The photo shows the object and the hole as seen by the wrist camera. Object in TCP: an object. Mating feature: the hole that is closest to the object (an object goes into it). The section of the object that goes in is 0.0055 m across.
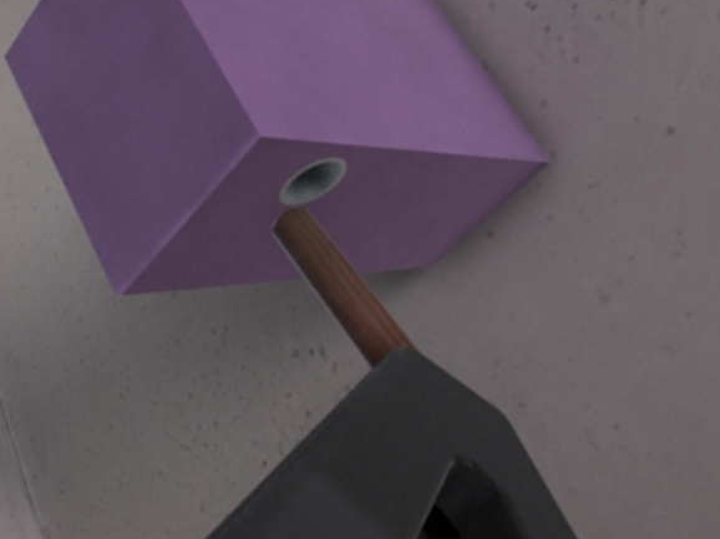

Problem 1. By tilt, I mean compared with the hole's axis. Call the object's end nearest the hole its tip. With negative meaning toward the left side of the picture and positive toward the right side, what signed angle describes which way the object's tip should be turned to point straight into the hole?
+7°
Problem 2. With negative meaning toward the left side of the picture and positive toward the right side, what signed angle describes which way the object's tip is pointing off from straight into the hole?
-7°
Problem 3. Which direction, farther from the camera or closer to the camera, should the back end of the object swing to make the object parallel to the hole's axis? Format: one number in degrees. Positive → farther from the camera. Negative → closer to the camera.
-2
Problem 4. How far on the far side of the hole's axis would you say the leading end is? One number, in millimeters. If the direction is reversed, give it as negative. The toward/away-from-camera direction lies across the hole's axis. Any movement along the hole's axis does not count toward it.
-18.3
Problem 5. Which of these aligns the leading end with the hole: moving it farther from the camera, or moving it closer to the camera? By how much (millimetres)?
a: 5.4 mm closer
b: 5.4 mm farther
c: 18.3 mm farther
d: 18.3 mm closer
c
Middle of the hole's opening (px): (313, 181)
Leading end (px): (286, 217)
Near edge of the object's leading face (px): (282, 210)
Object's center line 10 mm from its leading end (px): (338, 285)
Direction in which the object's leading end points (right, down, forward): [-0.60, -0.74, 0.32]
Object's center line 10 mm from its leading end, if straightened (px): (328, 290)
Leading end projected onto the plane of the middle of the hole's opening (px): (245, 144)
